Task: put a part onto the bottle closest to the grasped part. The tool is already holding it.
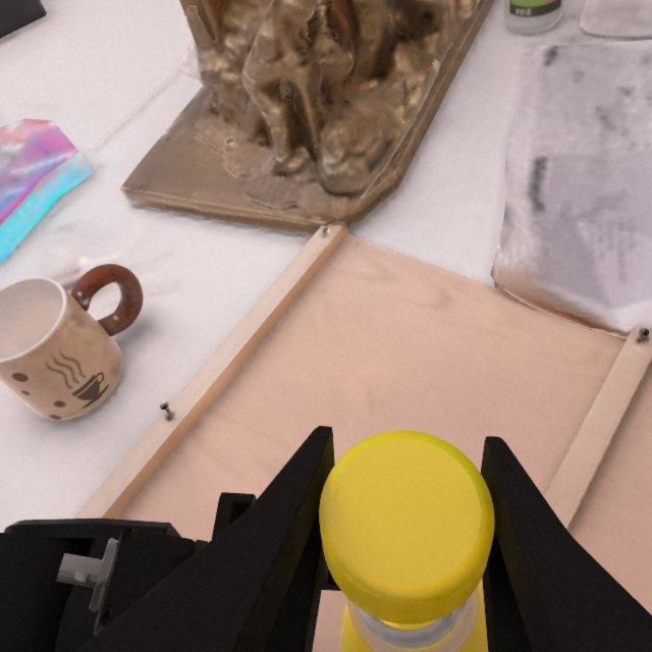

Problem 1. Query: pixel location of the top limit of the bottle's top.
(401, 521)

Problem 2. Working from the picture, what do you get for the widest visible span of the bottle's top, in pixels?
116 px

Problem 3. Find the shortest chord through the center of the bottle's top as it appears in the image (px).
110 px

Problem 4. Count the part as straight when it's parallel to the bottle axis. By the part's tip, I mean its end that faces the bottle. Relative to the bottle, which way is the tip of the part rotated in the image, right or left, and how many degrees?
Left, 7 degrees

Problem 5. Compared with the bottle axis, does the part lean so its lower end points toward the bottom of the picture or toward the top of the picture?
up

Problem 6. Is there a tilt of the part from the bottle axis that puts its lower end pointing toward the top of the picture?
yes

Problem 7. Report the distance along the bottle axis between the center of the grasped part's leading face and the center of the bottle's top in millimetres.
Hard to tell from nearly end-on: probably 19 to 35 mm. A look from the side would settle it.

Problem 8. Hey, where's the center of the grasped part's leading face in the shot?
(404, 536)

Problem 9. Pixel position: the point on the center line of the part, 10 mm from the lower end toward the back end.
(404, 521)

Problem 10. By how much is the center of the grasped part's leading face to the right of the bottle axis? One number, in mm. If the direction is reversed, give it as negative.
2.7

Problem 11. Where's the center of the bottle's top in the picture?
(405, 577)

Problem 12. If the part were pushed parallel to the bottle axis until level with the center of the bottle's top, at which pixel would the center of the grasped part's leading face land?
(417, 574)

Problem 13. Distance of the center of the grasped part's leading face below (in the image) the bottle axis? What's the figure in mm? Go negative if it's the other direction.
-0.5

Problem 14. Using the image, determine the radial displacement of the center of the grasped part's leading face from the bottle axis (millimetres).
2.7 mm
